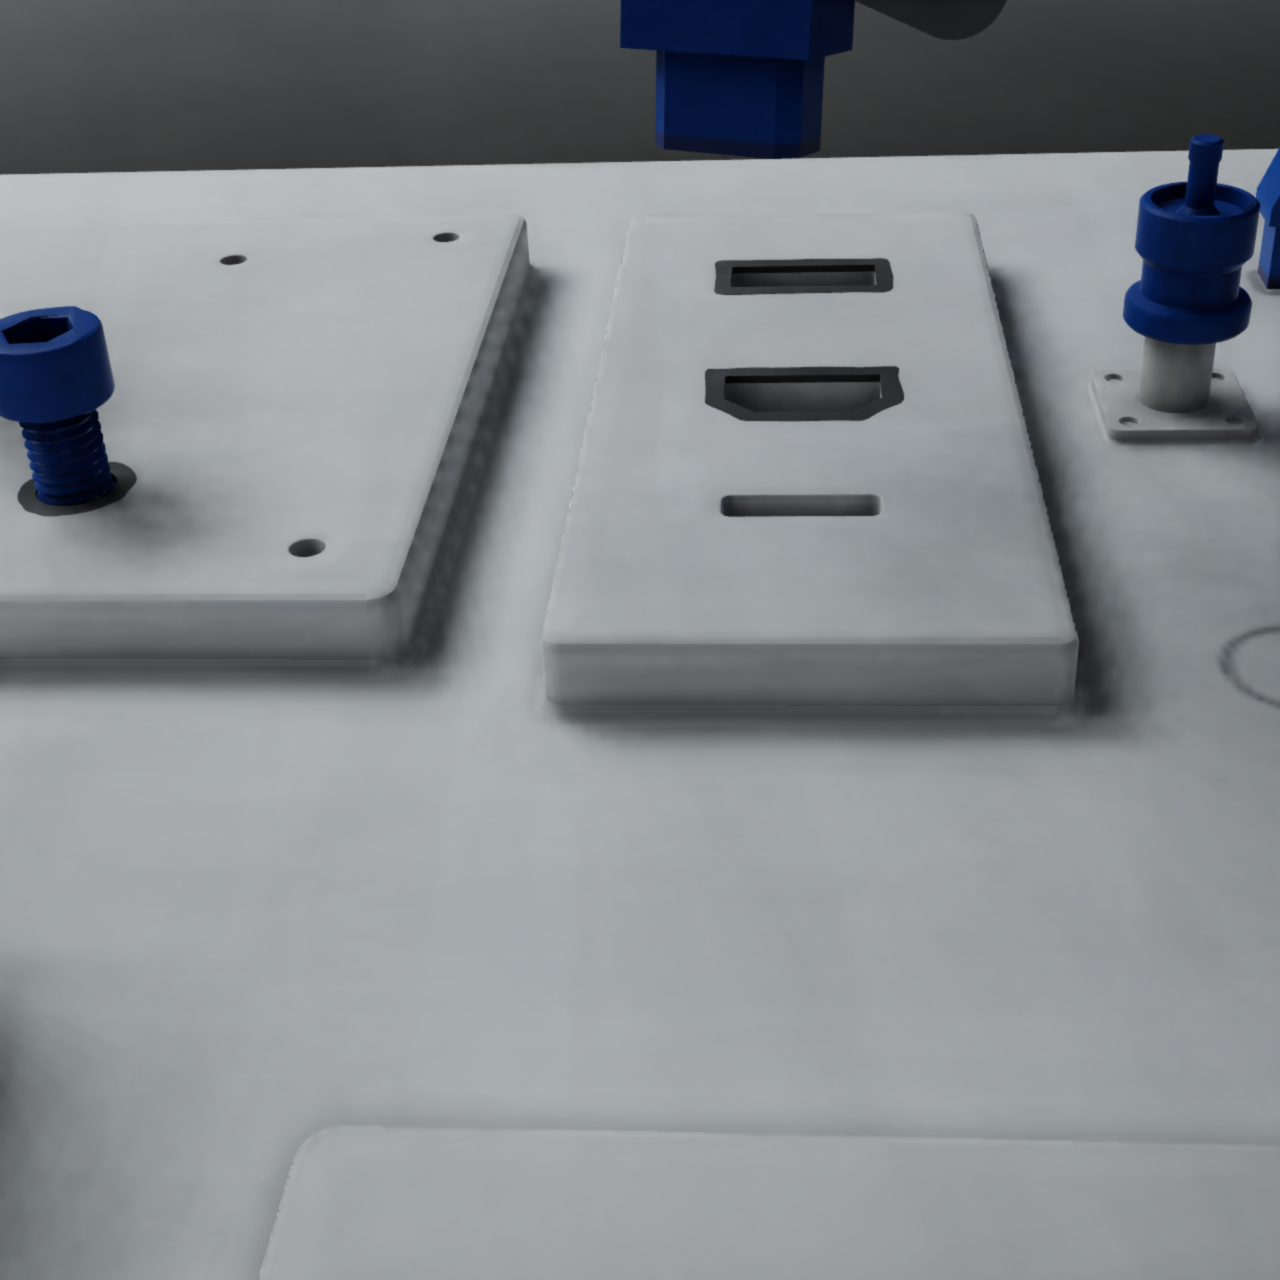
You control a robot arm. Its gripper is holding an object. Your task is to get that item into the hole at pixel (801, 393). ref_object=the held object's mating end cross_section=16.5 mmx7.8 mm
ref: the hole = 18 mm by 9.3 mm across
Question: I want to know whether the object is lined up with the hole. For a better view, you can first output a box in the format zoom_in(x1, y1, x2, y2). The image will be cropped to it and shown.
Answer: zoom_in(310, 0, 1070, 760)
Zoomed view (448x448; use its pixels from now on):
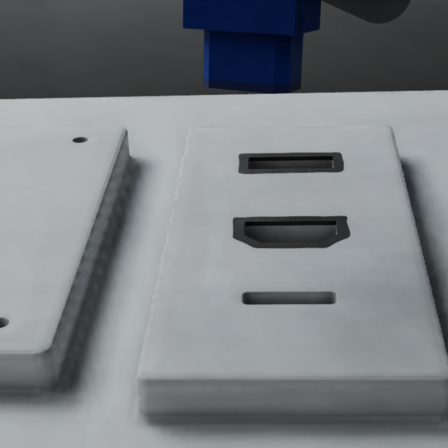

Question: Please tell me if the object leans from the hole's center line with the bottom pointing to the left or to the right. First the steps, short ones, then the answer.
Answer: Bottom at (249, 87)
10 mm back along its center line: (251, 29)
If it were straight, that would be at (248, 30)
The difference has a component of 2.6 px to the right
At about 5.77 px/mm, that's 2.6 / 5.77 = 0.5 mm
Its back end leans asin(0.5 / 10) = 3° that way, so its bottom points to the left
Final answer: Left

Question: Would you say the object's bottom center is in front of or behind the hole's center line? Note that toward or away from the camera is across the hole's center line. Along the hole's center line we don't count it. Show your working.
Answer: Bottom at (249, 87), hole at (289, 231)
Gap along the axis ≈ 31.5 mm
Pushed straight in, it lands at (252, 248)
Its miss has a component of 16.2 px toward the viewer
Scale that way ≈ 2.19 px/mm
Offset = 16.2 / 2.19 = 7.4 mm
Final answer: In front

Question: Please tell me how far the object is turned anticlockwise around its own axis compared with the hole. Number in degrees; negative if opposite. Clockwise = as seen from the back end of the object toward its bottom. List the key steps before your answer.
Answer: Across its bottom, its midline runs from (207, 84) to (292, 91)
Matched to the hole, that would run from (203, 86) to (296, 89)
So it's rolled about 22° clockwise
Final answer: -22

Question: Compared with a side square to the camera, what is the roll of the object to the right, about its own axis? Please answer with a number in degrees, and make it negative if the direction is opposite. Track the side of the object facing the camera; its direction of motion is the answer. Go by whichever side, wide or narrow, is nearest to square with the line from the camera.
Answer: -24

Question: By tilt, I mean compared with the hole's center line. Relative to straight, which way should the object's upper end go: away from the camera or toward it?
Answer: Its upper end should go toward the camera.

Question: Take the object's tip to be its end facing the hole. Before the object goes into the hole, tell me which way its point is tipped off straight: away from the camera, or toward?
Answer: Toward

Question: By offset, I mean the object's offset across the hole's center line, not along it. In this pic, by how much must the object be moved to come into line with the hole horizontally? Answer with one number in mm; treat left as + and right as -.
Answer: -7.4 mm

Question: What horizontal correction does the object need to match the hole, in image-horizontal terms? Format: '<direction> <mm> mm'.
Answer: right 7.4 mm
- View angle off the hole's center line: 65°
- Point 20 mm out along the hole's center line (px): (290, 134)
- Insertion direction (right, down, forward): [0.04, 0.85, 0.53]
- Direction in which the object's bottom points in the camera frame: [-0.01, 0.92, 0.40]
